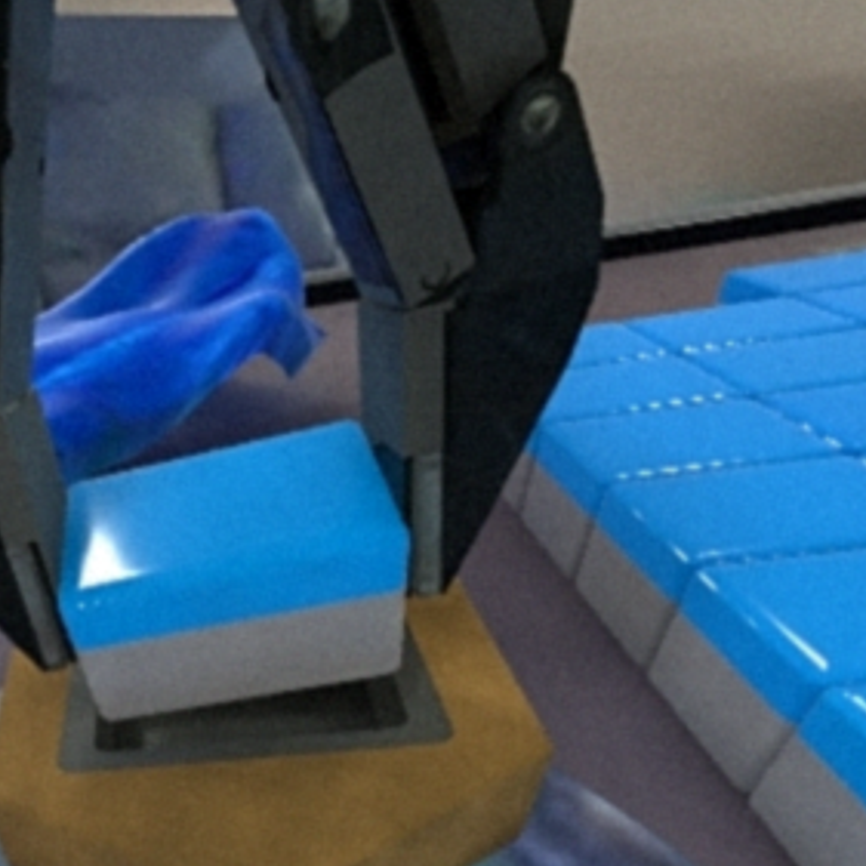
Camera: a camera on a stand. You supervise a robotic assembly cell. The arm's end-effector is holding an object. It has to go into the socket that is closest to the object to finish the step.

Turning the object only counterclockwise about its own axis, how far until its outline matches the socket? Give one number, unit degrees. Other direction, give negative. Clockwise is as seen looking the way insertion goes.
-0.9
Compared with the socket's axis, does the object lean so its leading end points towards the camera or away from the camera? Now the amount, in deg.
Away, 6.3°
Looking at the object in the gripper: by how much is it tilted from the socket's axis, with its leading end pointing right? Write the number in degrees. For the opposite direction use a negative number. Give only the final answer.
5.0
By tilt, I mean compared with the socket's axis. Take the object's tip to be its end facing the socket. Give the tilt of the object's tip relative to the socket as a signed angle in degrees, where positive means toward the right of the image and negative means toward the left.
+5.0°
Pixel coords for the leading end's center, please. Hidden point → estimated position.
(236, 632)
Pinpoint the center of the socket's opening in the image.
(239, 669)
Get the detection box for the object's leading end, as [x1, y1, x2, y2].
[102, 547, 403, 727]
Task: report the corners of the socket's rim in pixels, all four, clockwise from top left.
(105, 624), (364, 597), (412, 726), (92, 753)
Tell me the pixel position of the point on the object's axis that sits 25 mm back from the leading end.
(217, 514)
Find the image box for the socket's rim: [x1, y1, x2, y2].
[92, 597, 412, 753]
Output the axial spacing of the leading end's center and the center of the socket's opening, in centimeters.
0.86 cm
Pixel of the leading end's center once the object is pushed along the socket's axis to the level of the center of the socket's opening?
(238, 669)
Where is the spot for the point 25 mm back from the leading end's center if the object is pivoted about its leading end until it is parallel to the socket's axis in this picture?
(230, 504)
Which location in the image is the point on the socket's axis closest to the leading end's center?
(237, 632)
